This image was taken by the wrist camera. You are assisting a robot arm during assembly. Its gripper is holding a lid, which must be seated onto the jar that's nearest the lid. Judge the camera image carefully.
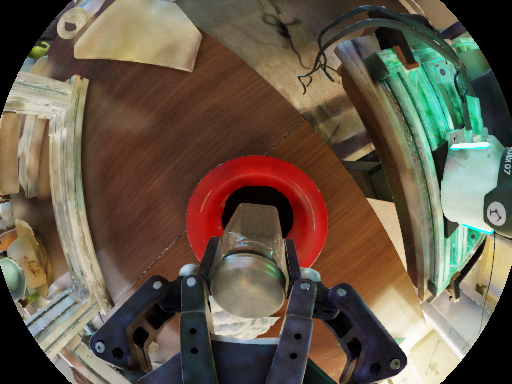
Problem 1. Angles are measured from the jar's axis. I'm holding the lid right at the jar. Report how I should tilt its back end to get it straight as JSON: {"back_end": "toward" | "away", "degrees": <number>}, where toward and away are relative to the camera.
{"back_end": "toward", "degrees": 6}
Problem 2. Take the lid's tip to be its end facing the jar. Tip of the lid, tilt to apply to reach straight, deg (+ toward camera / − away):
-6°
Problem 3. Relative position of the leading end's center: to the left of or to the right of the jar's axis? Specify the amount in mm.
right, 0.5 mm
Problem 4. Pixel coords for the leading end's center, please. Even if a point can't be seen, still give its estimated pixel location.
(249, 283)
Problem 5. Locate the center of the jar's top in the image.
(249, 278)
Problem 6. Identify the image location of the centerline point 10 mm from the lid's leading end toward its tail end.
(248, 294)
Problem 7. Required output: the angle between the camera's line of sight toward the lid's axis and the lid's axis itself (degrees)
44°
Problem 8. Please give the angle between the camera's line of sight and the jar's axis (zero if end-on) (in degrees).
36°
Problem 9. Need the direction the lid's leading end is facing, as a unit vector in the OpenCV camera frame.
[0.04, -0.26, 0.97]
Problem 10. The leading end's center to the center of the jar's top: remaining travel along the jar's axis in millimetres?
4.3 mm
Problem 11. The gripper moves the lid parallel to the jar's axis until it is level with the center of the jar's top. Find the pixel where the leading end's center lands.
(250, 279)
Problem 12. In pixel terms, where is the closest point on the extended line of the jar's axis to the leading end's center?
(248, 282)
